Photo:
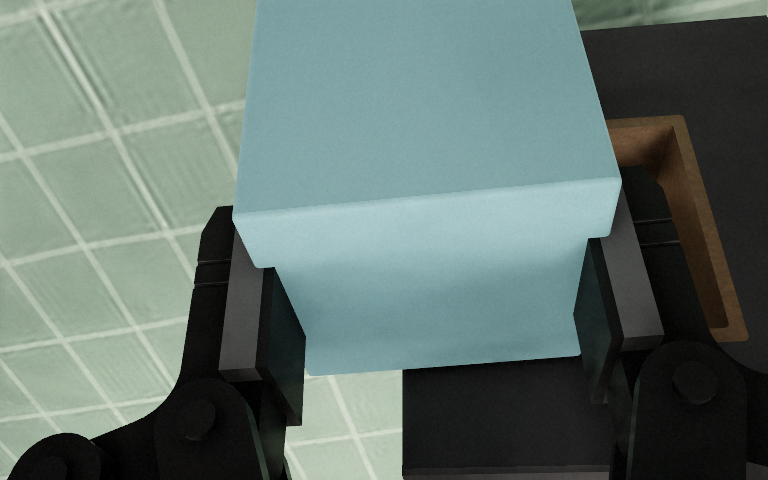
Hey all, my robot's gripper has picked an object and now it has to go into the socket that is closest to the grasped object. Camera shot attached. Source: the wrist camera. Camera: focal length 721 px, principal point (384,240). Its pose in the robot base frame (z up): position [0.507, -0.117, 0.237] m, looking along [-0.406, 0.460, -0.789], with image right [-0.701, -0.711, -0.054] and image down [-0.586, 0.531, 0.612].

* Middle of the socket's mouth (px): (571,223)
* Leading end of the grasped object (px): (433,254)
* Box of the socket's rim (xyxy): [445, 124, 730, 338]
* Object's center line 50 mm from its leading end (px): (412,70)
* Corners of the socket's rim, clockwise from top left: (445,140), (672,124), (730,327), (453,338)
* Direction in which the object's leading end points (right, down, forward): [0.12, 0.57, 0.81]
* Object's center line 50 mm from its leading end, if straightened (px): (412,72)
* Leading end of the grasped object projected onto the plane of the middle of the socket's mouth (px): (435,267)
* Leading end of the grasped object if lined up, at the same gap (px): (573,208)
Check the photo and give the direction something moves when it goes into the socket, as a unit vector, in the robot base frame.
[-0.75, 0.59, -0.31]
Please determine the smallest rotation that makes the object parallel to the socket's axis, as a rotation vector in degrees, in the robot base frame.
[0, 0, 0]
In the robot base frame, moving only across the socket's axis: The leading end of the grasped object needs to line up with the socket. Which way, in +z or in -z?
-z
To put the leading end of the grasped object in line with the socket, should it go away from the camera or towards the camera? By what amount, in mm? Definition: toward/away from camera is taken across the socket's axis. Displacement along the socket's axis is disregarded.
Away, 12.4 mm
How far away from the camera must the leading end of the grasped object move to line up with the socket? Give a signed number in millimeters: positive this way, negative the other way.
12.4
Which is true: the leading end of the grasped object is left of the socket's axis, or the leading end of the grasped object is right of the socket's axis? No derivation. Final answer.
Left
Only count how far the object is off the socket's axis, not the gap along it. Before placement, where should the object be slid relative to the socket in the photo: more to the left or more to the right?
It should be slid more to the right.
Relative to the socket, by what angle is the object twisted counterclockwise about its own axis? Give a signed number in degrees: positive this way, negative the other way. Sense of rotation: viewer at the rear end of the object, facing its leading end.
3
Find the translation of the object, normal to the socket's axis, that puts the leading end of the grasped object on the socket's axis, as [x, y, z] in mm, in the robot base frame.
[-16.0, -25.1, -9.1]
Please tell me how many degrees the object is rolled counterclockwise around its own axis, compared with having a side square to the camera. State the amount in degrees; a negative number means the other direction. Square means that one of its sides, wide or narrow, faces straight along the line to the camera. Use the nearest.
-1
